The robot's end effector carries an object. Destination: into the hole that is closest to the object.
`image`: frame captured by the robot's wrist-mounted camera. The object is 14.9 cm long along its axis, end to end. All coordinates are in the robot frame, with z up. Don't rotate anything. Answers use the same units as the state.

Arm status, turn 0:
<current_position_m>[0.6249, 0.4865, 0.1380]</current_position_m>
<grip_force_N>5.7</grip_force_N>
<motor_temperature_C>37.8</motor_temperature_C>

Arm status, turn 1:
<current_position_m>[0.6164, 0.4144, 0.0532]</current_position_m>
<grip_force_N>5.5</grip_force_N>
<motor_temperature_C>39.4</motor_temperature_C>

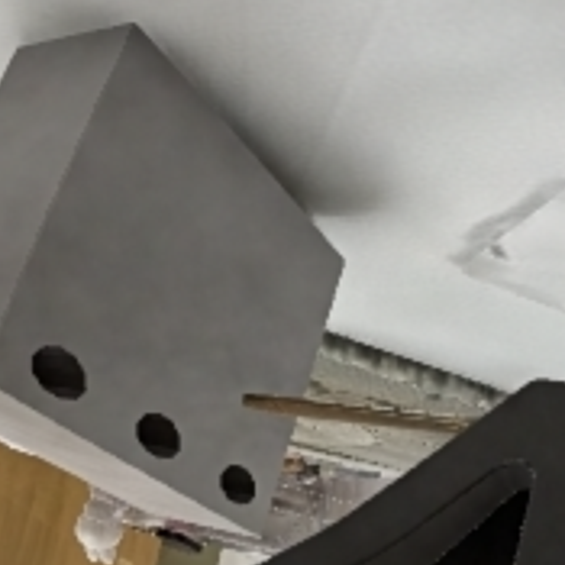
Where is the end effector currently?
[0.6164, 0.4144, 0.0532]
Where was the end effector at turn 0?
[0.6249, 0.4865, 0.1380]
